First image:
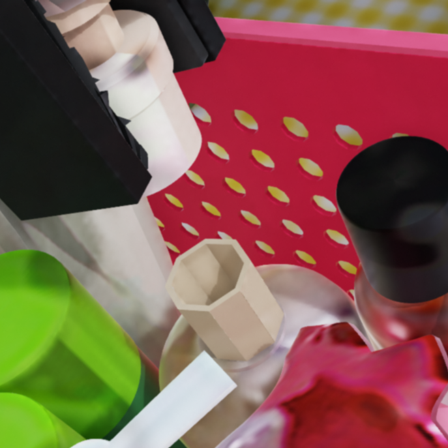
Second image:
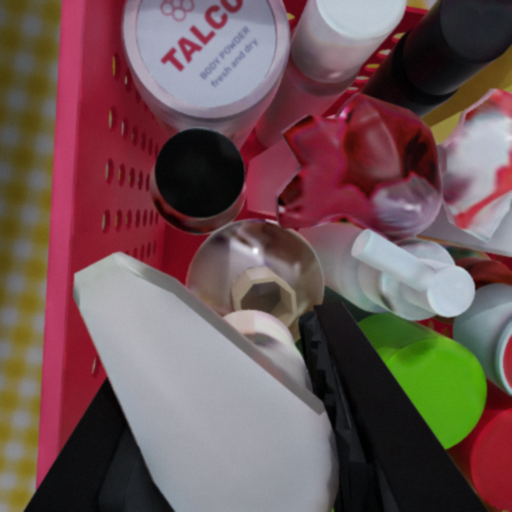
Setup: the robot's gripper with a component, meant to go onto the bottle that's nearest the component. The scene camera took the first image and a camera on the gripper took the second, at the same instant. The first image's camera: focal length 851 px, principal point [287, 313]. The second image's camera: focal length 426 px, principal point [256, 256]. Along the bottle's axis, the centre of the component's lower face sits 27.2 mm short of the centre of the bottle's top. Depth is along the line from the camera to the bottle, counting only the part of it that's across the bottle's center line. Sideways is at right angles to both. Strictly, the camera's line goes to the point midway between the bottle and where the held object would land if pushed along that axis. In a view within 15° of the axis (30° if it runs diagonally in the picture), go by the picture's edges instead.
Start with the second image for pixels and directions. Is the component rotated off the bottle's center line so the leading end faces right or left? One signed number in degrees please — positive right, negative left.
4.9

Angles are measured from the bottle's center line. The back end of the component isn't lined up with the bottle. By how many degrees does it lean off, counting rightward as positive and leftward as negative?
-4.9°

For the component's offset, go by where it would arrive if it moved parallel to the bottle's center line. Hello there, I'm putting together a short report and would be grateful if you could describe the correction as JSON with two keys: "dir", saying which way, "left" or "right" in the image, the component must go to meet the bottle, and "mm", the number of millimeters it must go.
{"dir": "right", "mm": 10.0}

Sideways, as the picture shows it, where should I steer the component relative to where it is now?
Further right

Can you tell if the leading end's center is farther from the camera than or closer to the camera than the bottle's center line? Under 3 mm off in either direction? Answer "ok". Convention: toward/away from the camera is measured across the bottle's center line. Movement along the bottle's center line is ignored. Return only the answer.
ok
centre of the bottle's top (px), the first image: [207, 273]
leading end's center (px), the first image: [146, 157]
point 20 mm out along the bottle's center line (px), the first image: [167, 216]
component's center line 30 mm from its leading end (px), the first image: [70, 28]
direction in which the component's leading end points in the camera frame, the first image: [0.31, 0.60, 0.73]
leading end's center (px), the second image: [248, 356]
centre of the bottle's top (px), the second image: [266, 307]
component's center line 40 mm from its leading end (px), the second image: [253, 452]
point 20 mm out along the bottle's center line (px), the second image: [277, 325]
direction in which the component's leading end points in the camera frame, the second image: [-0.03, -0.13, 0.99]
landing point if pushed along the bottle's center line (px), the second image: [239, 325]
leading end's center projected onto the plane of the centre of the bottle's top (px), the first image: [202, 239]

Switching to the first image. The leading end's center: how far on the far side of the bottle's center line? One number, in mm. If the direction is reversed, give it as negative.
9.6

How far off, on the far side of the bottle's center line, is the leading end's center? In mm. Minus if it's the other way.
9.6
